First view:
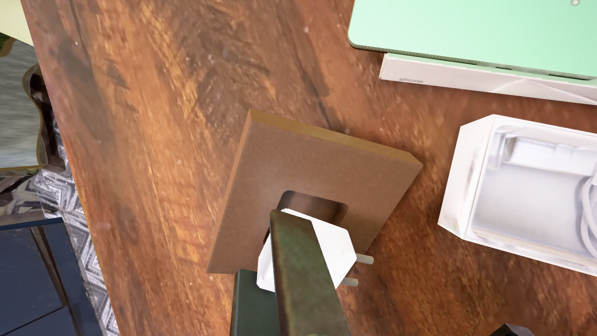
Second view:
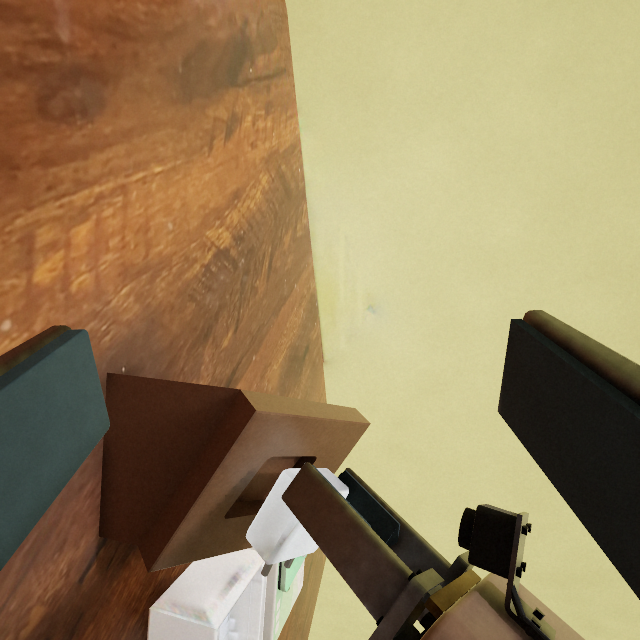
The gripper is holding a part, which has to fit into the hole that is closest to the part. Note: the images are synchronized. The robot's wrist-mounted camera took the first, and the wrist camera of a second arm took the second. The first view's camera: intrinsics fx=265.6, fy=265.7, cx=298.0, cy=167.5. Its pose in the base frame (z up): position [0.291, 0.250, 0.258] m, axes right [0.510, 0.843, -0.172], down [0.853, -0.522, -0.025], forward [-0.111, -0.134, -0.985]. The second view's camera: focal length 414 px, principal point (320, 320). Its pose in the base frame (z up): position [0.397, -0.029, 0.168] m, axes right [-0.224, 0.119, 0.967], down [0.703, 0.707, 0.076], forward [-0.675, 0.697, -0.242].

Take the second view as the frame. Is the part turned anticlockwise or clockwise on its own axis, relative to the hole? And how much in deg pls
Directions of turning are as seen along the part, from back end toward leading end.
2° clockwise

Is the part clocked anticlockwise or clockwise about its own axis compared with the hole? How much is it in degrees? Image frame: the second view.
2° clockwise

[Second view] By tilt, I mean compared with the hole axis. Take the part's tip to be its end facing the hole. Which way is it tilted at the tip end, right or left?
left

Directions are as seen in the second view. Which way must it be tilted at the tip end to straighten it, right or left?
right

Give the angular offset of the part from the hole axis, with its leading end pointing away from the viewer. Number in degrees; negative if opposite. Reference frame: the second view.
4

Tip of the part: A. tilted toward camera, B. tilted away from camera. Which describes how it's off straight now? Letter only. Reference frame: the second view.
B

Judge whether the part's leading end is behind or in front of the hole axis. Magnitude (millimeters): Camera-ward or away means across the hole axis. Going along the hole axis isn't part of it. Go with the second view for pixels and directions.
4.6 mm in front

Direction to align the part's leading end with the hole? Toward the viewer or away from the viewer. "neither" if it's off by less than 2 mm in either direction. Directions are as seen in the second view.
away

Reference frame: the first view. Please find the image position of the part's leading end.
(302, 244)

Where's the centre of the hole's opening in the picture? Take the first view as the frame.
(305, 225)

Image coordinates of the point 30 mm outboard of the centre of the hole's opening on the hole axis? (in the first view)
(317, 264)

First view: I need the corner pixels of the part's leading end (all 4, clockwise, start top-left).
(282, 206), (351, 226), (318, 276), (256, 262)

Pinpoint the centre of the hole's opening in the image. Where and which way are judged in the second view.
(273, 486)

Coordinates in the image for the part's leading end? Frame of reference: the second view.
(287, 499)

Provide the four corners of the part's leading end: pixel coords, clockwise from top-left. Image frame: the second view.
(280, 467), (326, 466), (294, 526), (242, 536)

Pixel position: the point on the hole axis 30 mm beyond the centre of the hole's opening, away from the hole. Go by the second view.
(301, 527)

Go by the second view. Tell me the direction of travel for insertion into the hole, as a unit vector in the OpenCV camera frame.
[-0.59, -0.51, 0.62]

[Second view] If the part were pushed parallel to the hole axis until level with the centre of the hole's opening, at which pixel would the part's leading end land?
(274, 480)

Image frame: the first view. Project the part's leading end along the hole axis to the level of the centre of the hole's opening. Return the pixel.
(297, 227)
